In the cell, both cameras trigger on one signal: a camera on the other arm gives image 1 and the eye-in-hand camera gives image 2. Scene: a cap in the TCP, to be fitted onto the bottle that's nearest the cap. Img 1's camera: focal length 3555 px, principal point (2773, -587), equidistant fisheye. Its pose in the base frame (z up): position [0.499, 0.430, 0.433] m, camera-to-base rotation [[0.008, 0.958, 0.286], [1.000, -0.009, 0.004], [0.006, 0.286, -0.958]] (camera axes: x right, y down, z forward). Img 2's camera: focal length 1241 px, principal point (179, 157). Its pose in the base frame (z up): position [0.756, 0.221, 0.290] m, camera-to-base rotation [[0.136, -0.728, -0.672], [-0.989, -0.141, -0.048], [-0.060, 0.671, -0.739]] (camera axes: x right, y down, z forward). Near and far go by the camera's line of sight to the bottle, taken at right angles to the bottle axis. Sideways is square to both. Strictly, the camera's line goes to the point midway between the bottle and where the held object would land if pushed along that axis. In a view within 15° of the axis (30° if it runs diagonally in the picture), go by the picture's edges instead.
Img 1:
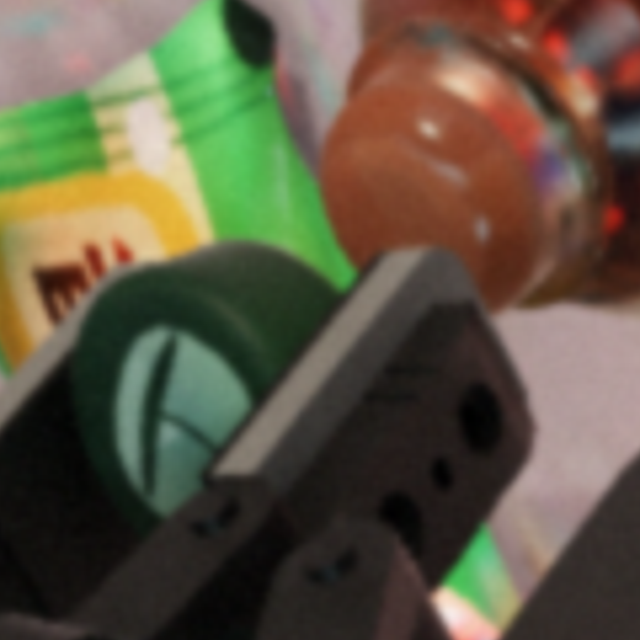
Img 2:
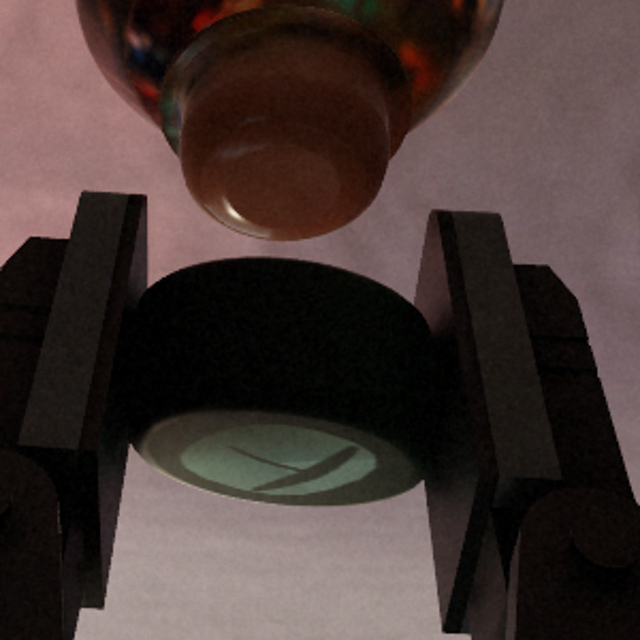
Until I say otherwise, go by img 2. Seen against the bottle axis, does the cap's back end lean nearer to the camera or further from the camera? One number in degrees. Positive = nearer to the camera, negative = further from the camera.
-15

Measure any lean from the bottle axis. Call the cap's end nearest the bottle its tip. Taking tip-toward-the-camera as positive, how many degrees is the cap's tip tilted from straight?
15 degrees

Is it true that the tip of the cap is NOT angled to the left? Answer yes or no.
yes

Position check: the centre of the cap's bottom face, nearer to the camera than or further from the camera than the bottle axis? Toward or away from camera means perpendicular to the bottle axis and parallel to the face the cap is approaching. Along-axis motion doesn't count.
nearer

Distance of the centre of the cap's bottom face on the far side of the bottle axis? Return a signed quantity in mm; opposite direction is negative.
-4.1
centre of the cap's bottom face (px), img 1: (286, 390)
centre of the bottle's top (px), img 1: (397, 232)
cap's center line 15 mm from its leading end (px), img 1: (189, 433)
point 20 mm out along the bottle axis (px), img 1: (288, 332)
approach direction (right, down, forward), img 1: [-0.01, -0.29, 0.96]
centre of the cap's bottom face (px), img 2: (281, 318)
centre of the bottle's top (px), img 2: (283, 188)
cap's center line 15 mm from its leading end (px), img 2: (275, 456)
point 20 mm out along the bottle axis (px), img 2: (284, 315)
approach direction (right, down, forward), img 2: [0.06, -0.67, 0.74]
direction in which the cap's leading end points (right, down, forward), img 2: [0.09, -0.84, 0.54]
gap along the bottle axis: 23.9 mm
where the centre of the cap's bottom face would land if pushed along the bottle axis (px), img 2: (281, 163)
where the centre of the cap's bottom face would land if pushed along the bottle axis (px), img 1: (416, 268)
